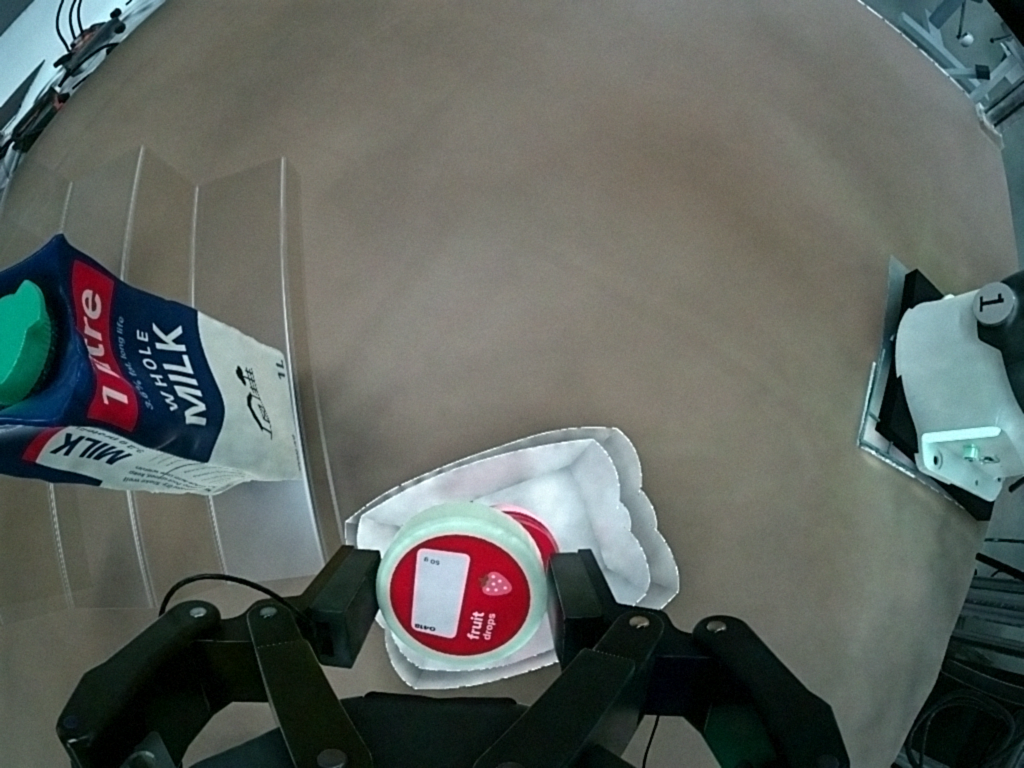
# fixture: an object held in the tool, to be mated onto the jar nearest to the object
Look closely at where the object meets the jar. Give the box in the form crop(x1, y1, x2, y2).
crop(310, 360, 610, 660)
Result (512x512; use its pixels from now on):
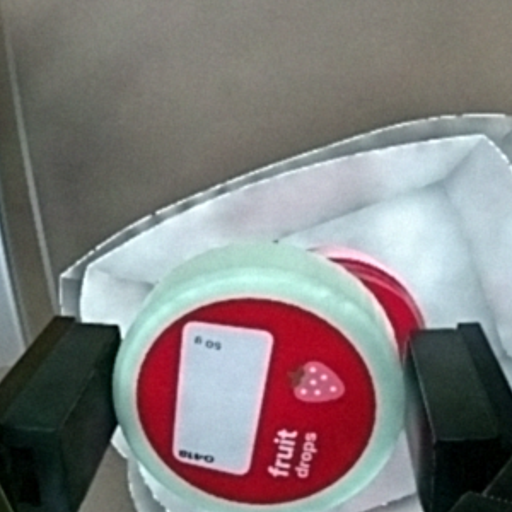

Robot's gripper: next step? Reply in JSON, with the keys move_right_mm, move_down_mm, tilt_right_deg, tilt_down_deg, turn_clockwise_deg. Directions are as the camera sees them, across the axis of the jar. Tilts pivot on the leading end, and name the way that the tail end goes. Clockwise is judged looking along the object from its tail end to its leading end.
{"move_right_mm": 18.3, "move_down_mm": 8.6, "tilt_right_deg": 2, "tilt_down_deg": -13, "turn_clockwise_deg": 0}
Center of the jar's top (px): [341, 367]
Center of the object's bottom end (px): [262, 368]
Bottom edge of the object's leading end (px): [266, 479]
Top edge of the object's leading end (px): [260, 240]
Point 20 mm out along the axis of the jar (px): [346, 385]
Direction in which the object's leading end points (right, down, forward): [-0.03, -0.04, 1.00]

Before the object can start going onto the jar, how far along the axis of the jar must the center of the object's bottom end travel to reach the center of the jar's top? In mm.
Hard to tell from nearly end-on: roughly 33 to 56 mm. A side view would settle it.
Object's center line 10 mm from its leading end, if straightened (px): [261, 379]
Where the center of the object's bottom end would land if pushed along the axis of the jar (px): [268, 334]
